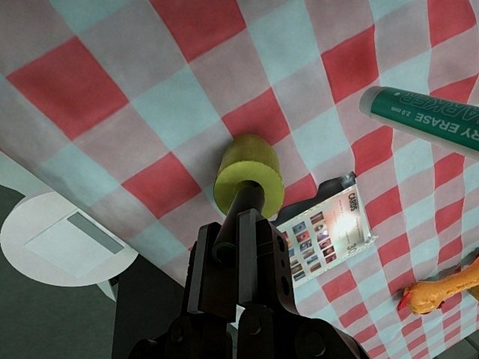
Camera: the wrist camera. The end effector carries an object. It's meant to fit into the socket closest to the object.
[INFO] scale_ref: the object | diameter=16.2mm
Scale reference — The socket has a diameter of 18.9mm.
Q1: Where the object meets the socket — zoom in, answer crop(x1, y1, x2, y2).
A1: crop(170, 130, 330, 290)
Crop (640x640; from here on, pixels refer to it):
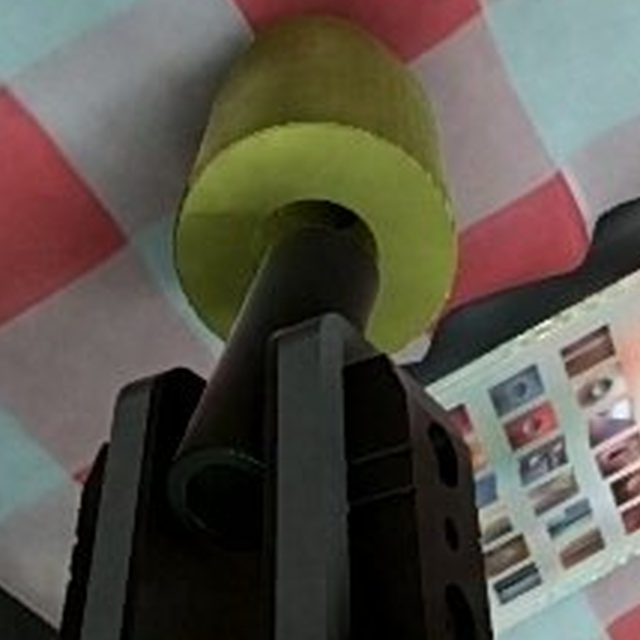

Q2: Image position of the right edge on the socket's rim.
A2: (378, 261)

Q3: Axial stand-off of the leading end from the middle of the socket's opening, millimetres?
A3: 13 mm

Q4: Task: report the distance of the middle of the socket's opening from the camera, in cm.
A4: 15.7 cm

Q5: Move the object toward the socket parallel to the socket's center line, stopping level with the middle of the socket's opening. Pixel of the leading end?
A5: (324, 233)

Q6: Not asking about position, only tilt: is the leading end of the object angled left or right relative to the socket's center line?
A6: right

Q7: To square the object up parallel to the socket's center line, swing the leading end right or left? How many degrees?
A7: 10.2 degrees left

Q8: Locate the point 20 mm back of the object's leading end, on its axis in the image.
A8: (286, 364)

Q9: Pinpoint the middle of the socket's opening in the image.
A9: (314, 257)

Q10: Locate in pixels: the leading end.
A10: (321, 276)

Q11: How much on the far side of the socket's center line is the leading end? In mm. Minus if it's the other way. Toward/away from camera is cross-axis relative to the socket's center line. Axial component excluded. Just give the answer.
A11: -4

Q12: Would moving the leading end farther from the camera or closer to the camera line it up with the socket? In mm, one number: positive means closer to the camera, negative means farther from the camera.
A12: -4

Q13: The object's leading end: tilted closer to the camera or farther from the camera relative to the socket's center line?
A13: closer

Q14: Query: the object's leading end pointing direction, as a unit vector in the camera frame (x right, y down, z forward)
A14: [0.25, -0.45, 0.86]

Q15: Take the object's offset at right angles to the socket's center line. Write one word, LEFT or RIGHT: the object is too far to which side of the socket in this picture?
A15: RIGHT

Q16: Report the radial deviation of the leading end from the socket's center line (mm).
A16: 4
